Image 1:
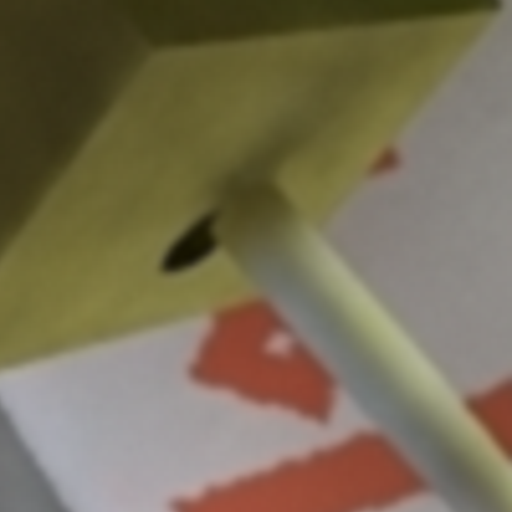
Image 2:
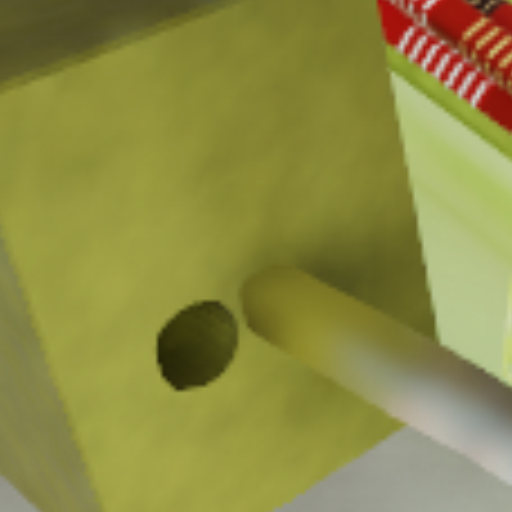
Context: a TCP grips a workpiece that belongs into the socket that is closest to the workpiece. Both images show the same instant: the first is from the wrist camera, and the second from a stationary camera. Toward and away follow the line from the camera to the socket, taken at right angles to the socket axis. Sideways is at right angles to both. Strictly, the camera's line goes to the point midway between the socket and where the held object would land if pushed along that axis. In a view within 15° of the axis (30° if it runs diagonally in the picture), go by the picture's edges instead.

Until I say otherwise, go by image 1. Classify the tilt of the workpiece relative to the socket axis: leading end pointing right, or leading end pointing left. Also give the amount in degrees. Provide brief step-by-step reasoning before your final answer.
Leading end at [238, 202]
20 mm back along its center line: [409, 403]
If it were straight, that would be at [407, 404]
The difference has a component of 1.6 px right
At about 13.97 px/mm, that's 1.6 / 13.97 = 0.1 mm
Its rear end leans asin(0.1 / 20) = 0° that way
Final answer: 0 degrees
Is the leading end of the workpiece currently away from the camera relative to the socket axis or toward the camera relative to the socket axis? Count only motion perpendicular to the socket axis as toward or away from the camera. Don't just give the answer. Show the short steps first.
Image 1: leading end at [238, 202], socket at [200, 241]
Image 2: leading end at [264, 295], socket at [197, 345]
Let g be the gap along the axis, d the offset away from image 1's camera, and s the offset to the right in image 1
s ≈ 4.0 mm
In image 1 it looks -0.4 mm out along the axis: 0.94 g + 0.33 d = -0.4
In image 2 it looks -6.2 mm across the axis (down is positive): 0.92 d - 0.39 s = -6.2
Solving: g = 1.3 mm, d = -5.0 mm
Final answer: toward
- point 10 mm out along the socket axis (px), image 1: [281, 338]
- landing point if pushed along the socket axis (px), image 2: [255, 289]
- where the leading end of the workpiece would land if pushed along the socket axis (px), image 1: [226, 189]
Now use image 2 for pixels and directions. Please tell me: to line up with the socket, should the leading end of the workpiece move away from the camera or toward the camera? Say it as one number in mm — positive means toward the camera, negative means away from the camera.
2.0
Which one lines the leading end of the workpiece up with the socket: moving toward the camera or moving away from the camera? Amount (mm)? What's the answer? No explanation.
toward, 2.0 mm
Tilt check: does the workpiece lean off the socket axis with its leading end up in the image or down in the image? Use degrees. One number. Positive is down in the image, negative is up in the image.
0
